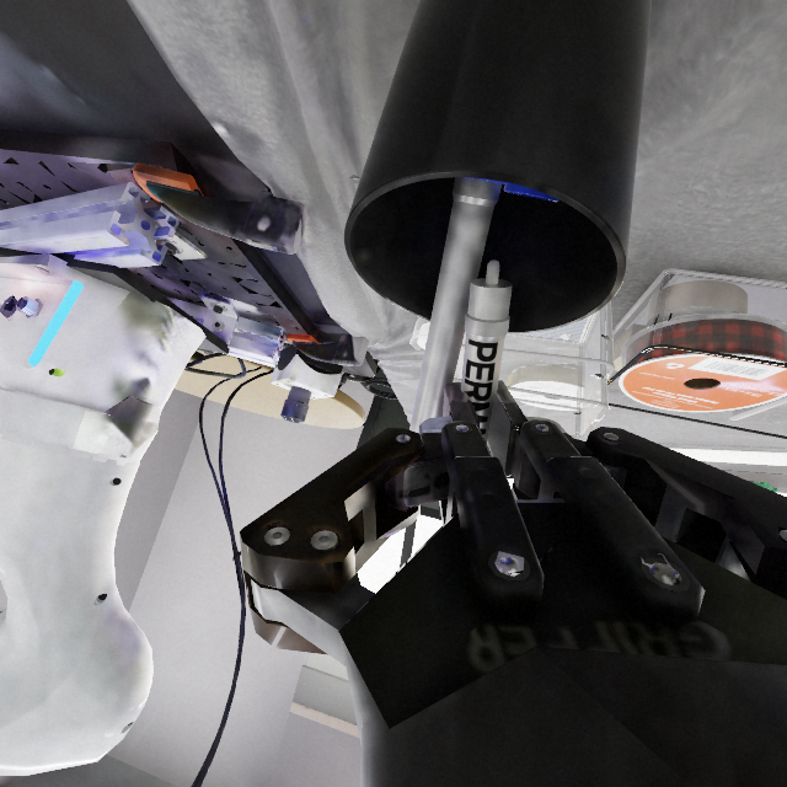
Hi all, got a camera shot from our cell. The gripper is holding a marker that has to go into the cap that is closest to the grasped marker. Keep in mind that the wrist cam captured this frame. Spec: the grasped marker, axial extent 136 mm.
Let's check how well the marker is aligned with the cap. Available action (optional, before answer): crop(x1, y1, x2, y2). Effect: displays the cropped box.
crop(390, 170, 680, 460)
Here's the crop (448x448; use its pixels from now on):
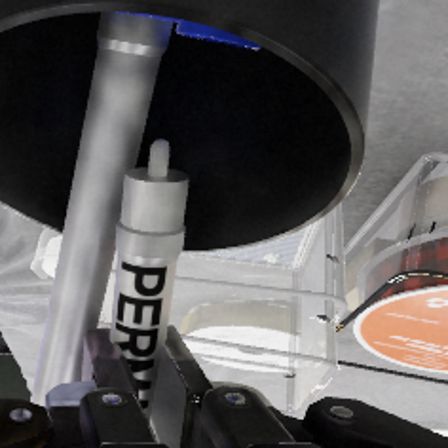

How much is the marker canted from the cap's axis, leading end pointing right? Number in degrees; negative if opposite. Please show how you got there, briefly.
Leading end at [161, 139]
50 mm back along its center line: [136, 346]
If it were straight, that would be at [102, 346]
The difference has a component of 32.8 px right
At about 4.1 px/mm, that's 32.8 / 4.1 = 8.0 mm
Its tail end leans asin(8.0 / 50) = 9° that way, so its leading end points left
Answer: -9

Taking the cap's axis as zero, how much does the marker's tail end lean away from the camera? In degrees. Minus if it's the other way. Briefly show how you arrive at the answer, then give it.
If it were straight, the marker would be seen about 96° from end-on
It's seen about 100° from end-on
Its tail end leans 100 - 96 = 4° farther from the camera, so its leading end points closer to the camera
Answer: 4

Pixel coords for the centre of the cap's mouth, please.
[217, 41]

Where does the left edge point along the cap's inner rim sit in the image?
[181, 34]

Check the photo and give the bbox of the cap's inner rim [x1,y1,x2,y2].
[181, 34, 253, 48]

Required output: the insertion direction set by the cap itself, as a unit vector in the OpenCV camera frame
[0.18, -0.88, -0.44]

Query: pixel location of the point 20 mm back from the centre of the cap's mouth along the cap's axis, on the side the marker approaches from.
[187, 138]

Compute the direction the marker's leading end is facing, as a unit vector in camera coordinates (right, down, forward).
[0.01, -0.88, -0.48]

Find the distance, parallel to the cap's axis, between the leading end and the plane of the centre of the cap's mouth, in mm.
20.3 mm

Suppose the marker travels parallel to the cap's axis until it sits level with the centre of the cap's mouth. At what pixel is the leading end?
[191, 34]

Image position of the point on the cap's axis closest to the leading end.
[187, 139]
